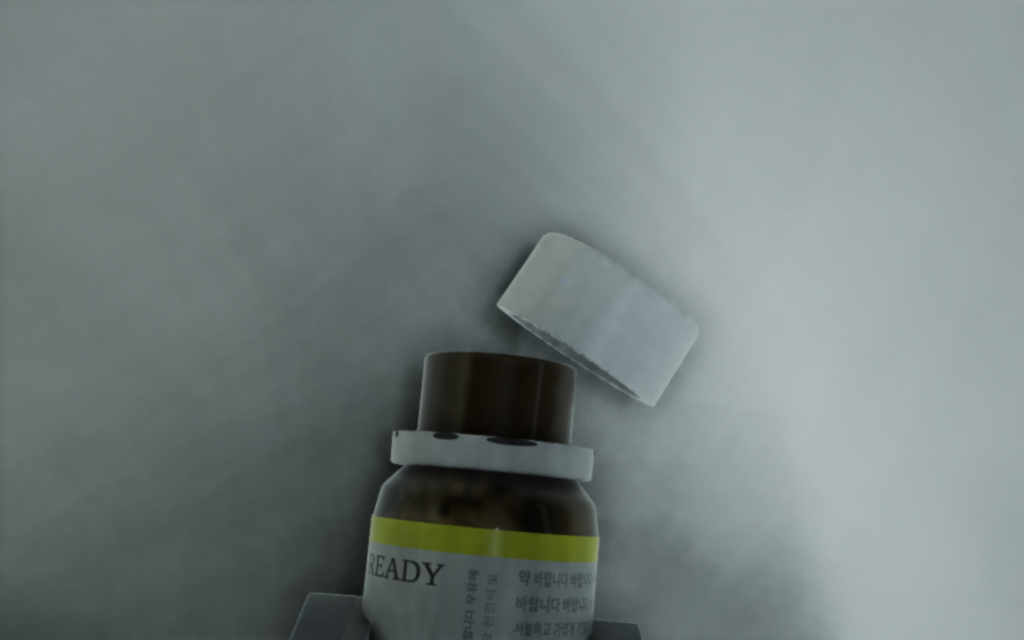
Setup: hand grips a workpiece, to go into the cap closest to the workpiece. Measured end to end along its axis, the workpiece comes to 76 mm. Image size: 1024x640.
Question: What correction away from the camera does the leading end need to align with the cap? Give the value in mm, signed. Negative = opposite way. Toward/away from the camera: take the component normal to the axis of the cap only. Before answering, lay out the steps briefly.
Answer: Leading end at [501, 362], cap at [574, 355]
Gap along the axis ≈ 5.4 mm
Pushed straight in, it lands at [528, 320]
Its miss has a component of 4.7 px closer to the camera
Scale that way ≈ 0.49 px/mm
Offset = 4.7 / 0.49 = 9.6 mm
Final answer: +9.6
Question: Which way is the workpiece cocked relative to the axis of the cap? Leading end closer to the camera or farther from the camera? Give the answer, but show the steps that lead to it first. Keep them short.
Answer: If it were straight, the workpiece would be seen about 89° from end-on
It's seen about 84° from end-on
Its tail end leans 89 - 84 = 5° closer to the camera, so its leading end points farther from the camera
Final answer: Farther
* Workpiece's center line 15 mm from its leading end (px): [487, 502]
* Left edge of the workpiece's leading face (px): [425, 354]
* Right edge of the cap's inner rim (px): [639, 398]
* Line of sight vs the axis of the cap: 87°
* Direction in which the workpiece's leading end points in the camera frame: [0.09, -0.98, 0.15]
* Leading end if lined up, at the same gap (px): [548, 394]
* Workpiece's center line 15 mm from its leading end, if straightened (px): [424, 479]
